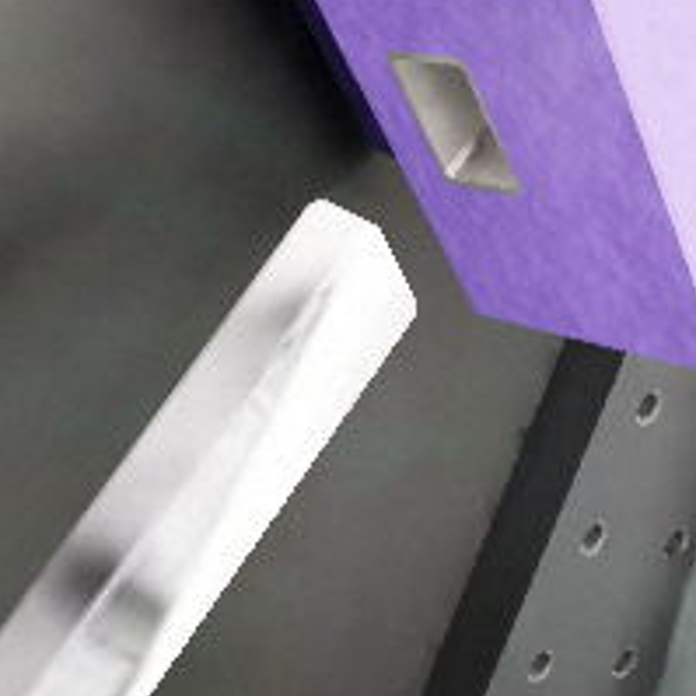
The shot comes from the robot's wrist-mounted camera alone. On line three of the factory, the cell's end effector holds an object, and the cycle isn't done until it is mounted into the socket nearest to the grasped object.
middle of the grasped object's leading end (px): [372, 245]
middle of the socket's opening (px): [455, 125]
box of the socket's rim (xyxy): [390, 58, 518, 190]
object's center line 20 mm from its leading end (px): [252, 413]
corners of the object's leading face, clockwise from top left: [314, 190], [378, 221], [427, 298], [367, 267]
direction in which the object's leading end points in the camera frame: [0.59, -0.79, 0.19]
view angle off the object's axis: 75.9°
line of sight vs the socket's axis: 57.5°
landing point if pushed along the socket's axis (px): [458, 128]
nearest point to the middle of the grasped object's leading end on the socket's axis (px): [369, 242]
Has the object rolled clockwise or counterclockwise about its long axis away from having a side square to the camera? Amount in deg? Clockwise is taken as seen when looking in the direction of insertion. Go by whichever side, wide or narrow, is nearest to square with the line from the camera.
32.4° counterclockwise
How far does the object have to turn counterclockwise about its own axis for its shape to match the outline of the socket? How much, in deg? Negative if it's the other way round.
11.2
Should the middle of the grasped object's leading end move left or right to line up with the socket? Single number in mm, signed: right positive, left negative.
0
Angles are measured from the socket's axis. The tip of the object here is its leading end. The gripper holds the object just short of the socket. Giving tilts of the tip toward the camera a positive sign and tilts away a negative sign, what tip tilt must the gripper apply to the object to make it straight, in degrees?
-12.4°
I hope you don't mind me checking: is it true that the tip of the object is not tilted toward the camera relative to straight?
No
